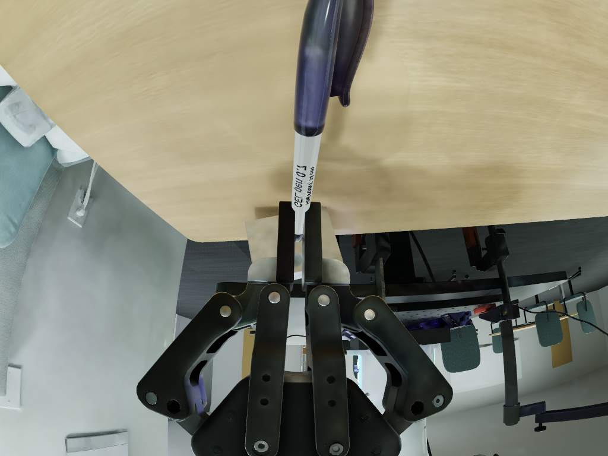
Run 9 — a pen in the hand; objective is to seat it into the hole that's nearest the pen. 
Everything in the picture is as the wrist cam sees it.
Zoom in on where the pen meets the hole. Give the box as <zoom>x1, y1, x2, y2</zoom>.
<zoom>240, 200, 340, 300</zoom>
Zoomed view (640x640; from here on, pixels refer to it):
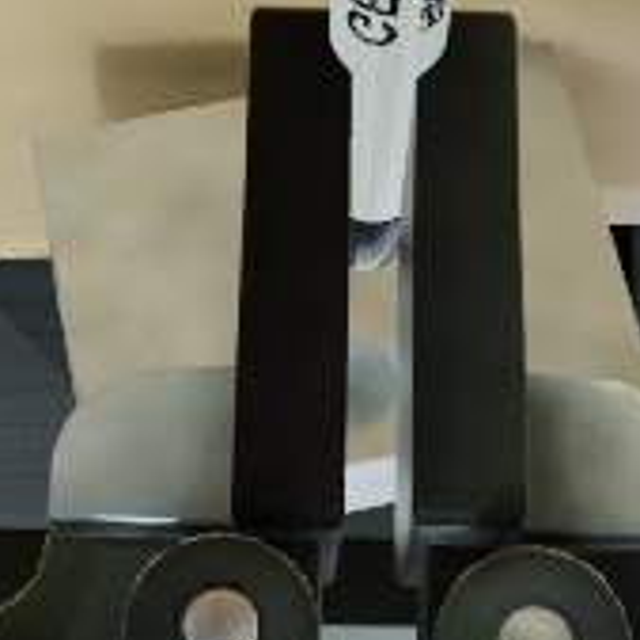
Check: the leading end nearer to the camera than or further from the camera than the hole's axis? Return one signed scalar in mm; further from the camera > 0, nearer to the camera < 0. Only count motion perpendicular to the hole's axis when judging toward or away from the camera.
-4.9
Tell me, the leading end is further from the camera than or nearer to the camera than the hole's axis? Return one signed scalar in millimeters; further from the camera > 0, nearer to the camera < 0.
-4.9
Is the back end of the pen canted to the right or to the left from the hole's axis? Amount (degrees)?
1 degree right
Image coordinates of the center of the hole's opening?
(352, 382)
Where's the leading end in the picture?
(365, 246)
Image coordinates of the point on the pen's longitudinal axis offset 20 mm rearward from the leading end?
(376, 148)
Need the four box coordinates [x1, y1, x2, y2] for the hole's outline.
[307, 339, 397, 425]
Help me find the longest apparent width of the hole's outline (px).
91
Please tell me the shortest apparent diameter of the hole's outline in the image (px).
86
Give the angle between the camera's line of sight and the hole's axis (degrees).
18
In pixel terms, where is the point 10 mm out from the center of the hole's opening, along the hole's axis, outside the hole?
(355, 354)
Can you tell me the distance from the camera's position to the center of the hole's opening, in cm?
21.3 cm
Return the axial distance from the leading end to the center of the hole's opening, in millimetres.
53.5
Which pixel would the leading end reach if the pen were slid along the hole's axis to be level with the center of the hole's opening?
(349, 422)
